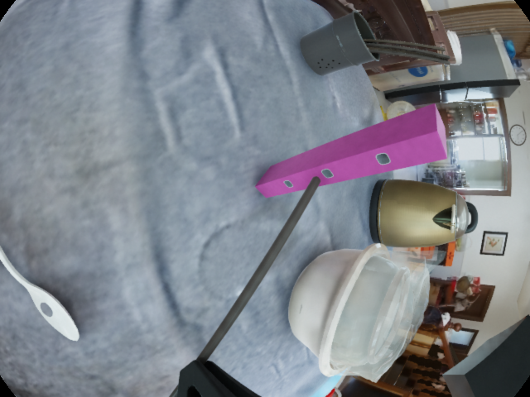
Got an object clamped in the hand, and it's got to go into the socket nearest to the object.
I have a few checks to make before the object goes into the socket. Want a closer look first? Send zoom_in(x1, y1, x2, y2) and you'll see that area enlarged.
zoom_in(280, 130, 380, 230)
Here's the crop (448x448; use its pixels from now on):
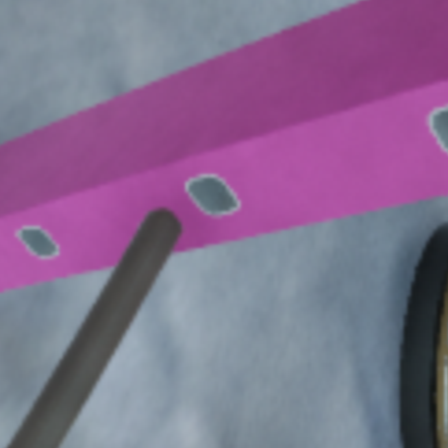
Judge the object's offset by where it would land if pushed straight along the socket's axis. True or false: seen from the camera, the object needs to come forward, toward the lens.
True
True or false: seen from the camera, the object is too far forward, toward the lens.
False
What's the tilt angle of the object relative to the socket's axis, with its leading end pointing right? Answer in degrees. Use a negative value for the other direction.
-1
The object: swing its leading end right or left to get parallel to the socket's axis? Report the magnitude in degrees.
1 degree right
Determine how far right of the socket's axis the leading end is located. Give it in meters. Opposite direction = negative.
-0.005
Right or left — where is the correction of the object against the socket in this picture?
Right
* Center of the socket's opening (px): (212, 195)
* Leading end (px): (166, 219)
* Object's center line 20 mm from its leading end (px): (112, 313)
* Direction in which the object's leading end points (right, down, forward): [0.52, -0.74, 0.43]
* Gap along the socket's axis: 0.007 m
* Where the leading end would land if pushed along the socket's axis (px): (184, 188)
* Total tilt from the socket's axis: 1 degree
